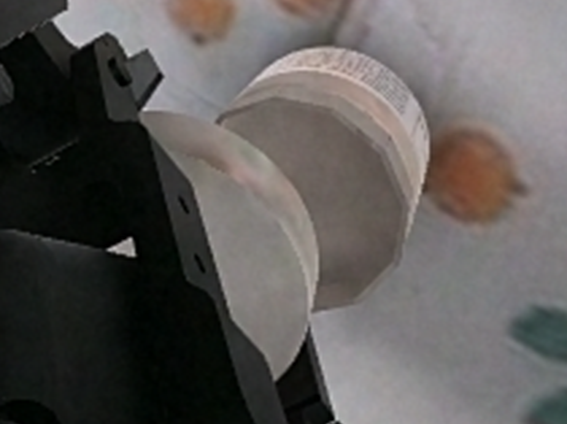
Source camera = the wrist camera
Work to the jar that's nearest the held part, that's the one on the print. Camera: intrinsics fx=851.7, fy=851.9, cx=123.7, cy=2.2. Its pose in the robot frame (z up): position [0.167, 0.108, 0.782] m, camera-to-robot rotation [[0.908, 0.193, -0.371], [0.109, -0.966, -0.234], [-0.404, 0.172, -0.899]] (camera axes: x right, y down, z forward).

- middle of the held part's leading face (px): (169, 243)
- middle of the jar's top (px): (290, 206)
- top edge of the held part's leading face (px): (165, 110)
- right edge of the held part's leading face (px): (319, 263)
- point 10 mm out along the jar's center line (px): (278, 225)
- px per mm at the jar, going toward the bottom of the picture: 4.4
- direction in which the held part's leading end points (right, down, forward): [0.30, -0.32, 0.90]
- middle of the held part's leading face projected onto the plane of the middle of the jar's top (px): (220, 182)
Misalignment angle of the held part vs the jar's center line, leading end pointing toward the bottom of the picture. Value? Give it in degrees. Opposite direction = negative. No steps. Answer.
-8.2
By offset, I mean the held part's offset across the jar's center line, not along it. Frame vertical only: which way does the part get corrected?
Toward the bottom
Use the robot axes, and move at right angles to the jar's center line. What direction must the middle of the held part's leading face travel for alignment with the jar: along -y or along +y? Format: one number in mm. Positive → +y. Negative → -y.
-1
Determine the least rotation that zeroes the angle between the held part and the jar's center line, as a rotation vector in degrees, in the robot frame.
[-7, -7, 0]
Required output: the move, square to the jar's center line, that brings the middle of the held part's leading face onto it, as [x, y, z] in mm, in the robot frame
[15.9, -1.0, 0.0]
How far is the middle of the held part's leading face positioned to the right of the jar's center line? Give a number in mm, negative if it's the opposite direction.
-16
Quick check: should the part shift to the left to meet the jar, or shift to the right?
It should shift to the right.
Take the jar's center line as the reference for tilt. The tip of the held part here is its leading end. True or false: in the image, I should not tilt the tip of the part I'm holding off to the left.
True
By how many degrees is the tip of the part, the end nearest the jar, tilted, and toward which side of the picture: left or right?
6.0° to the left
